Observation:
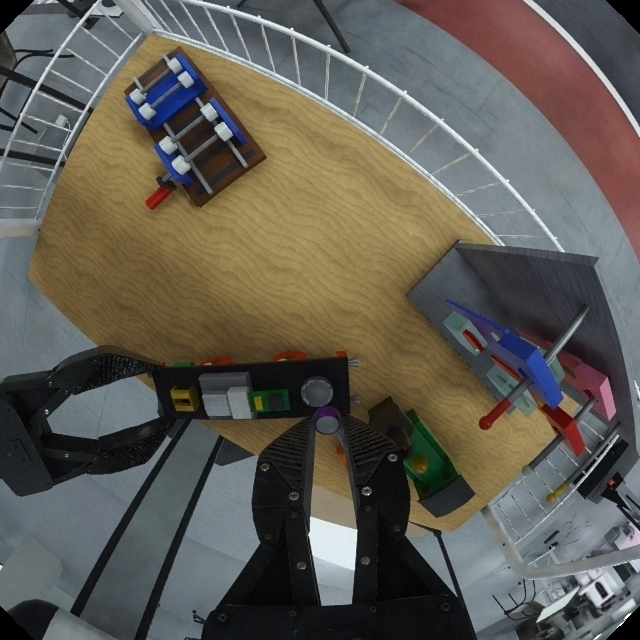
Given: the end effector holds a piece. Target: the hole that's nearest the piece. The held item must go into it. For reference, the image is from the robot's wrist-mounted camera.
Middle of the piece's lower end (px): (326, 416)
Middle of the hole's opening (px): (317, 393)
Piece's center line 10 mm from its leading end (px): (327, 425)
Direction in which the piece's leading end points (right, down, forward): [-0.01, -0.29, 0.96]
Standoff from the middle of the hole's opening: 15.7 mm
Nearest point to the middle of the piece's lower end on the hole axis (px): (317, 405)
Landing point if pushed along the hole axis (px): (326, 404)
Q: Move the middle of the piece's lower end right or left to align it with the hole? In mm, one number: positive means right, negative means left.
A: -6.5
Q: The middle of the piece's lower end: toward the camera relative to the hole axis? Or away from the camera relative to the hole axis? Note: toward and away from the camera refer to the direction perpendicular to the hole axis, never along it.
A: Away
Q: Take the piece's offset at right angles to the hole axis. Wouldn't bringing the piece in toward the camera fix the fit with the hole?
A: Yes
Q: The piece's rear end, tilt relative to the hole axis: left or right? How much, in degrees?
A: 0°
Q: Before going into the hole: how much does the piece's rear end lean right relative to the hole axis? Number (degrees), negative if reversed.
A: 0
